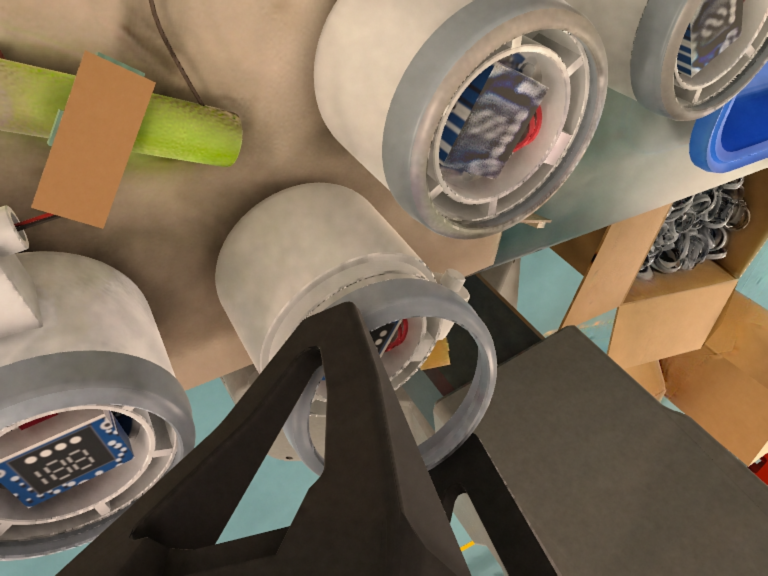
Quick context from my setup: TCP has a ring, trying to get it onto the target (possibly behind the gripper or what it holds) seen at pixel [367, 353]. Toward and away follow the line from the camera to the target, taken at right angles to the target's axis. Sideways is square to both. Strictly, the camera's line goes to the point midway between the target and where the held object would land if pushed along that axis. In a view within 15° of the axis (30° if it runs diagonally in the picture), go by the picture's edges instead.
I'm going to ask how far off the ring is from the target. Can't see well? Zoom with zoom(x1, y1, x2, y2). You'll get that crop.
zoom(240, 230, 550, 540)
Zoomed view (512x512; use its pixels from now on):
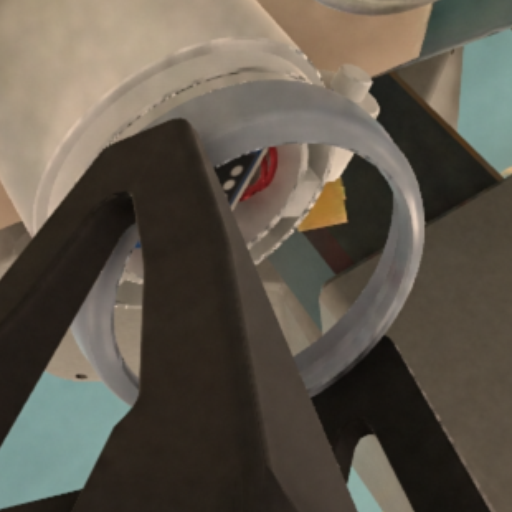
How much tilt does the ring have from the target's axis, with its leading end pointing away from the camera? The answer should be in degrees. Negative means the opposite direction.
16.3
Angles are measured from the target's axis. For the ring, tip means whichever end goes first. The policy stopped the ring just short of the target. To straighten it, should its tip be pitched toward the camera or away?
Its tip should be pitched toward the camera.
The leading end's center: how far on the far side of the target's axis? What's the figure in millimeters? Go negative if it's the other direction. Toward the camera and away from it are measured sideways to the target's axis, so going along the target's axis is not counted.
0
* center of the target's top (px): (211, 203)
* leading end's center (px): (241, 246)
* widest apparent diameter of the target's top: 304 px
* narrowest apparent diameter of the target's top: 176 px
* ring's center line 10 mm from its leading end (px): (266, 281)
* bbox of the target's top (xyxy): [69, 81, 336, 309]
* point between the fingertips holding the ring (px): (262, 251)
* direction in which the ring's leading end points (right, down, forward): [-0.38, -0.42, 0.82]
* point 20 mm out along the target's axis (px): (271, 287)
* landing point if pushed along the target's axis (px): (209, 202)
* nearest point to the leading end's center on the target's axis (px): (242, 247)
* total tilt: 16.3°
